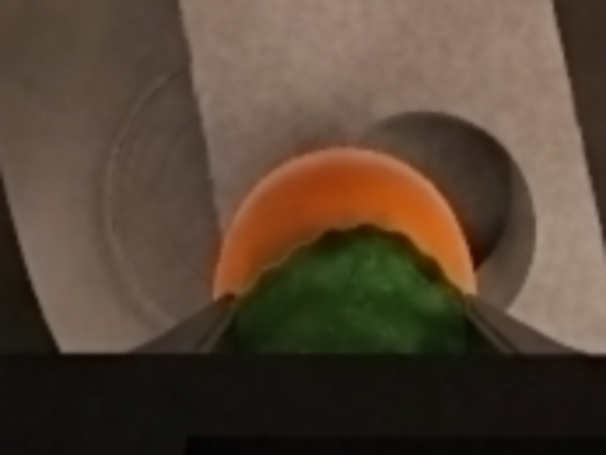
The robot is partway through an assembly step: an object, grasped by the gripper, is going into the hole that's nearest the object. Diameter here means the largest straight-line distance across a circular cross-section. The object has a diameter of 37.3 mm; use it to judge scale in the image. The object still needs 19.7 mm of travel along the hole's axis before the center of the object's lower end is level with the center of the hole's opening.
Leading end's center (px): x=345, y=272
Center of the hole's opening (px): x=423, y=228
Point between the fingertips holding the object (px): x=340, y=322
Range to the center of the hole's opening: 21.1 cm
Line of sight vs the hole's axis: 17.0°
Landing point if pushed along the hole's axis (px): x=343, y=231

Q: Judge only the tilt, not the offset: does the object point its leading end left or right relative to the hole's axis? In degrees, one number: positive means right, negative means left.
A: 0.2

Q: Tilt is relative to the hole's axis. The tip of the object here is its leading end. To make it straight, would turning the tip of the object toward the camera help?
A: Yes

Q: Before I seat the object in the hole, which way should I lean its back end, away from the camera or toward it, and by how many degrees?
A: Away from the camera, by 3.2 degrees.
